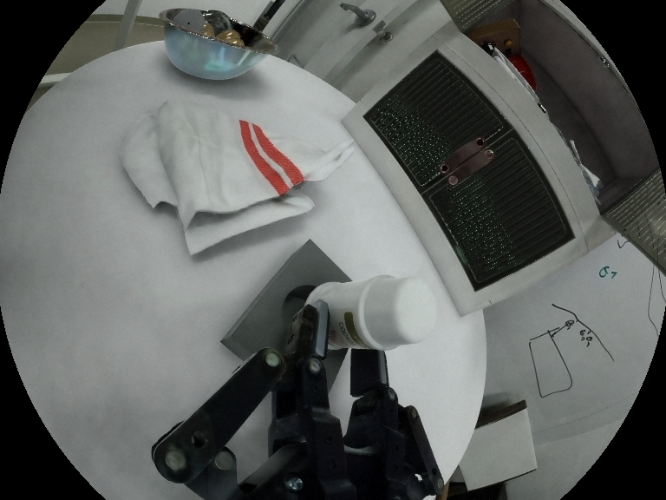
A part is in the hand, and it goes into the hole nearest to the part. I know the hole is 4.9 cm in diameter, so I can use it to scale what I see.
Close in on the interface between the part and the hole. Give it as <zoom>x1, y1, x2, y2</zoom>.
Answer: <zoom>220, 220, 480, 480</zoom>
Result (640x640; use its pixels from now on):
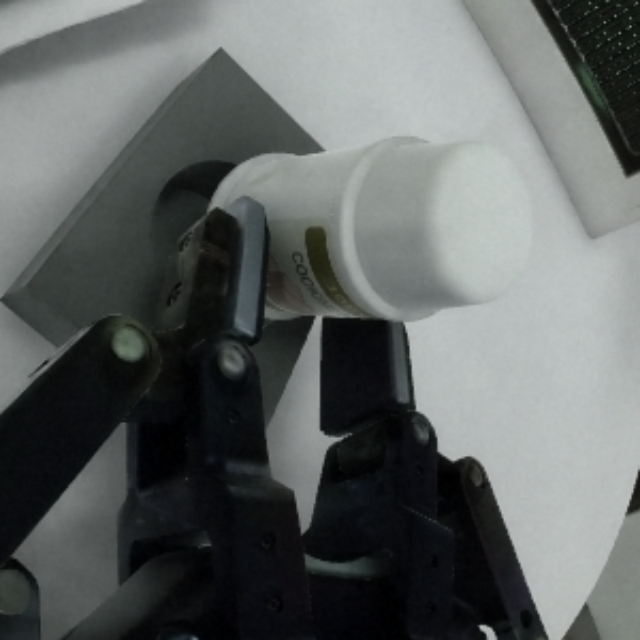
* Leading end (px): [278, 236]
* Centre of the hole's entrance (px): [231, 244]
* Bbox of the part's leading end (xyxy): [202, 155, 344, 318]
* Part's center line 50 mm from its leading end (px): [412, 225]
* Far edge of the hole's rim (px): [292, 220]
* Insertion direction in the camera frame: [-0.61, 0.45, 0.65]
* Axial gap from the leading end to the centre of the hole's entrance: 9.9 mm
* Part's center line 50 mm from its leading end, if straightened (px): [425, 172]
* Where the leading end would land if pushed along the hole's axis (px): [256, 245]
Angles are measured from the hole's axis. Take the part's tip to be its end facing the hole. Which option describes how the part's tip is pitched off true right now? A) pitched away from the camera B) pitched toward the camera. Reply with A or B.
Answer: A
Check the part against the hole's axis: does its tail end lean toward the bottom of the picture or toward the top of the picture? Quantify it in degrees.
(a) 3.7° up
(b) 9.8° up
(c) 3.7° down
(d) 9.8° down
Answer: d
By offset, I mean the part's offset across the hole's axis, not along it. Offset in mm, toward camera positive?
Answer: -8.0 mm
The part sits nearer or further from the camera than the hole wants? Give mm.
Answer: Further, 8.0 mm.
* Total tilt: 14.9°
